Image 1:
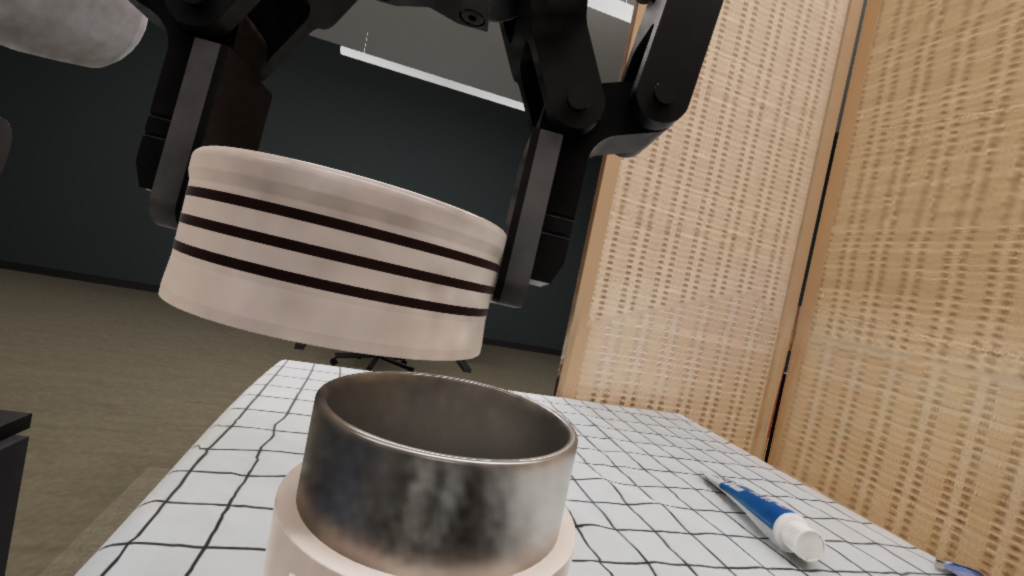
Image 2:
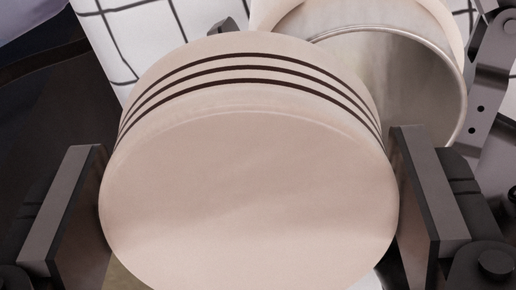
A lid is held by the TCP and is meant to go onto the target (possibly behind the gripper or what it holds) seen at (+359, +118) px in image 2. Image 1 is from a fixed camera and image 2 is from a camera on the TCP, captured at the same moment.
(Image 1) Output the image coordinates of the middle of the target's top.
(451, 406)

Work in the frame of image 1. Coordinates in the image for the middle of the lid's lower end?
(337, 320)

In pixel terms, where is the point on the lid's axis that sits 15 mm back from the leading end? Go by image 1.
(353, 252)

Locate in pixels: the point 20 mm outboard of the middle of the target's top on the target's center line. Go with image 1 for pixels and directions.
(470, 315)

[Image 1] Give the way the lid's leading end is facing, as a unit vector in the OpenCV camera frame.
[-0.23, 0.97, 0.00]

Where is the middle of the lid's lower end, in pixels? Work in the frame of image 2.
(250, 146)

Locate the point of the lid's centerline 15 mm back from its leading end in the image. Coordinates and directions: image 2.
(249, 188)

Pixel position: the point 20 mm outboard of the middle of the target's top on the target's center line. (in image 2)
(367, 170)

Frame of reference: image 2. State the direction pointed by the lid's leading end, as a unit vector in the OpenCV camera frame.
[0.00, -0.63, 0.78]

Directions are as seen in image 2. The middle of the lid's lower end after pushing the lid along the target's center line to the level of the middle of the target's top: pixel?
(252, 113)

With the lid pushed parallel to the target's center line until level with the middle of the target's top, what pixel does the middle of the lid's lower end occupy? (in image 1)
(325, 379)

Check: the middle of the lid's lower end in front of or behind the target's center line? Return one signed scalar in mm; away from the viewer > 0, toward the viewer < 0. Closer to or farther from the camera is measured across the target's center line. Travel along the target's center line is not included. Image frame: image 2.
-3.4

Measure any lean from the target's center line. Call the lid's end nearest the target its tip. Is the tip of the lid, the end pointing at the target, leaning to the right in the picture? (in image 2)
No

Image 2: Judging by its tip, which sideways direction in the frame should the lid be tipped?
Right

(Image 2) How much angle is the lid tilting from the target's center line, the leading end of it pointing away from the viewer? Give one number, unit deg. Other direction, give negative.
1.3

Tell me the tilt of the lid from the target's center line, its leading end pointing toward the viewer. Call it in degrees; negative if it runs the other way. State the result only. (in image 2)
-1.3

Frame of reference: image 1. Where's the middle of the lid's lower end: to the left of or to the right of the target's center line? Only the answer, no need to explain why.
Left

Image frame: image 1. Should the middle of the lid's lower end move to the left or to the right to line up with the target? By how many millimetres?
27.2 mm right
